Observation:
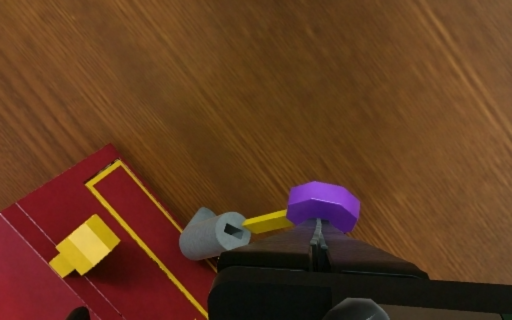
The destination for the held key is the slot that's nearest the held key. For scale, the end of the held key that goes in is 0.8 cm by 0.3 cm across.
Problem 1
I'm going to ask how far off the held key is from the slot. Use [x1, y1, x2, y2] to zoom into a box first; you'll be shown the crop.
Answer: [180, 170, 300, 290]
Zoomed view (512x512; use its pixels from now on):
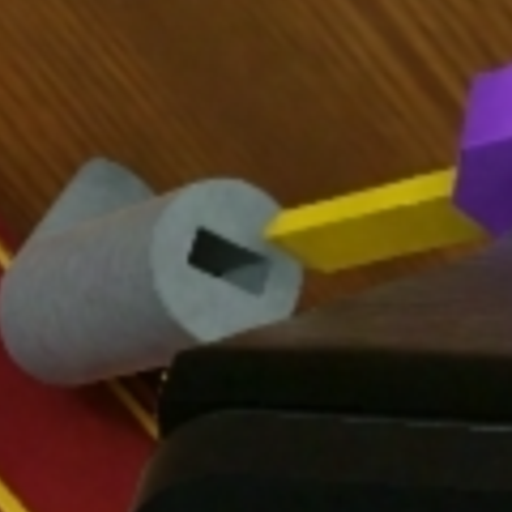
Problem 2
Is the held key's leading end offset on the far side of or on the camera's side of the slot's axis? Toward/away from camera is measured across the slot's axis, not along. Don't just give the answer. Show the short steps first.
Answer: Leading end at (284, 247), slot at (230, 262)
Gap along the axis ≈ 1.9 mm
Pushed straight in, it lands at (274, 250)
Its miss has a component of 46.3 px away from the camera
Scale that way ≈ 8.45 px/mm
Offset = 46.3 / 8.45 = 5.5 mm
Final answer: far side
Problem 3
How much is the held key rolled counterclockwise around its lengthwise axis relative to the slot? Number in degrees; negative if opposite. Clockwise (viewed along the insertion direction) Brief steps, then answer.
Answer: Across its leading end, its midline runs from (282, 256) to (286, 237)
Matched to the slot, that would run from (282, 257) to (286, 237)
So it's rolled about 2° clockwise
Final answer: -2
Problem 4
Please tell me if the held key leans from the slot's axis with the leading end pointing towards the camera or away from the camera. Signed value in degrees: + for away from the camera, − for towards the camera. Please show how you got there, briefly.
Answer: If it were straight, the held key would be seen about 32° from end-on
It's seen about 46° from end-on
Its rear end leans 46 - 32 = 14° away from the camera, so its leading end points towards the camera
Final answer: -14
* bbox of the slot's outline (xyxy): [186, 225, 272, 298]
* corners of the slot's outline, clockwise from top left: (197, 225), (272, 260), (261, 298), (186, 263)
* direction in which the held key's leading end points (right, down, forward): [-0.72, 0.26, 0.65]
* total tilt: 14°
